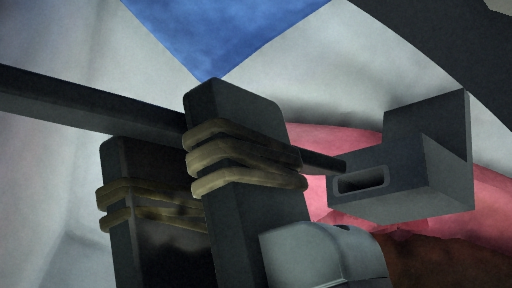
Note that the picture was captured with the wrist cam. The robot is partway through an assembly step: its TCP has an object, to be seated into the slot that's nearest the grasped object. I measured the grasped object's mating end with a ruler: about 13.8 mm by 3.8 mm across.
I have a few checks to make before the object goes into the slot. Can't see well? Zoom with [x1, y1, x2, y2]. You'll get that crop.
[280, 120, 420, 260]
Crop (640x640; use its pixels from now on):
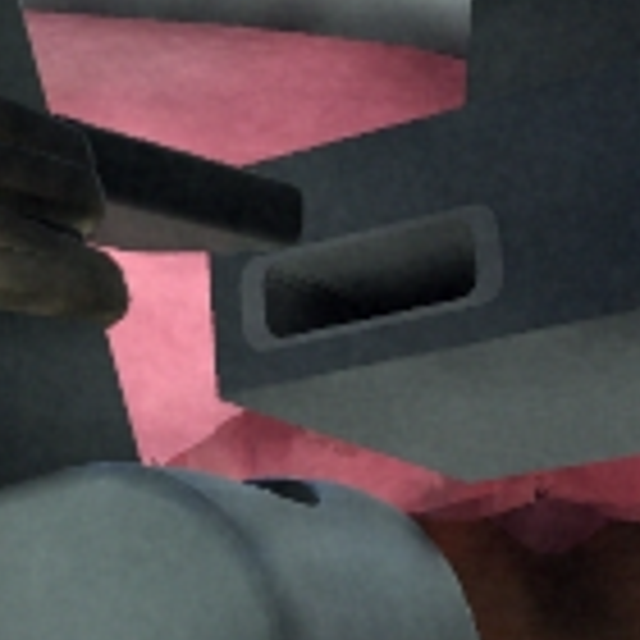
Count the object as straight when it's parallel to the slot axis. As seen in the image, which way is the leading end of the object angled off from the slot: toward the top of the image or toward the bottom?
top
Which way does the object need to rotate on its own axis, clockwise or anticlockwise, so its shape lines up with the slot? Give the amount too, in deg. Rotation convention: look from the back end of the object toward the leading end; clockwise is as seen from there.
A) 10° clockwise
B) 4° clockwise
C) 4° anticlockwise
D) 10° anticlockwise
D
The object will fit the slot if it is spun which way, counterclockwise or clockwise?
counterclockwise
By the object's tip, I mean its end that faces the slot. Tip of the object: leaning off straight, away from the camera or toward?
Away
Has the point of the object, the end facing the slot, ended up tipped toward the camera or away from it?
Away from it
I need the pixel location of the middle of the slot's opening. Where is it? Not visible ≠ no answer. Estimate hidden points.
[366, 279]
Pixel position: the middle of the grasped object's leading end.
[230, 223]
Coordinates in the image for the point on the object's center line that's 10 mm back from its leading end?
[140, 201]
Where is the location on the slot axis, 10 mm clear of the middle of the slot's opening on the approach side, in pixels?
[284, 244]
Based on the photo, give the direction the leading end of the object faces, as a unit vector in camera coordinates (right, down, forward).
[0.61, 0.16, 0.77]
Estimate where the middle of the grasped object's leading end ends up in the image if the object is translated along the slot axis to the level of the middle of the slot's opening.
[359, 278]
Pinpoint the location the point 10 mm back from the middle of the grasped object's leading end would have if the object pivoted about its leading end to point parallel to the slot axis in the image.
[135, 182]
